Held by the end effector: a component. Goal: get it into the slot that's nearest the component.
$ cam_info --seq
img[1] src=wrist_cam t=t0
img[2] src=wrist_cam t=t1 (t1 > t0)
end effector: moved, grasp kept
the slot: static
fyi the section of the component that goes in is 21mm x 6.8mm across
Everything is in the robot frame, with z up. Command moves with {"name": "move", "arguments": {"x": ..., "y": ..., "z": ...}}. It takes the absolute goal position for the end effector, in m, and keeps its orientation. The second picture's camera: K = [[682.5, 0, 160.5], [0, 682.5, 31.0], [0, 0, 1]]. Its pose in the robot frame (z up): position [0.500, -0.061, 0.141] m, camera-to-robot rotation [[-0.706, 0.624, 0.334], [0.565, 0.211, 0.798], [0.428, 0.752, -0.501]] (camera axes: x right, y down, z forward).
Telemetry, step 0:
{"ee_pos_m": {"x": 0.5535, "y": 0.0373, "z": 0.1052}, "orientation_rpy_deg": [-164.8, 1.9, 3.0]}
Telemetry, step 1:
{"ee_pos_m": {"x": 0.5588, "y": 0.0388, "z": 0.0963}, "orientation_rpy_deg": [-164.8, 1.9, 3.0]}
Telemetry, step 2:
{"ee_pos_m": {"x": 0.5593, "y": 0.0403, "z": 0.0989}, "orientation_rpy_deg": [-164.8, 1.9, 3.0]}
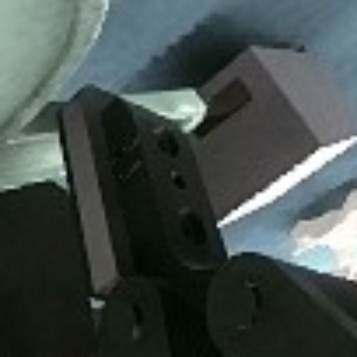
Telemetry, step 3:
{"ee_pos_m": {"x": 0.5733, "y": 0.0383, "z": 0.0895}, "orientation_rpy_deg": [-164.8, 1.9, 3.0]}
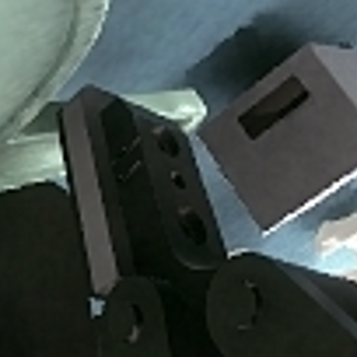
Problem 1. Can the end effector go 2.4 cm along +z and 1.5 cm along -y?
{"name": "move", "arguments": {"x": 0.5733, "y": 0.0233, "z": 0.1135}}
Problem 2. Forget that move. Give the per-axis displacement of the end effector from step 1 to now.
{"x": 0.0145, "y": -0.0005, "z": -0.0068}
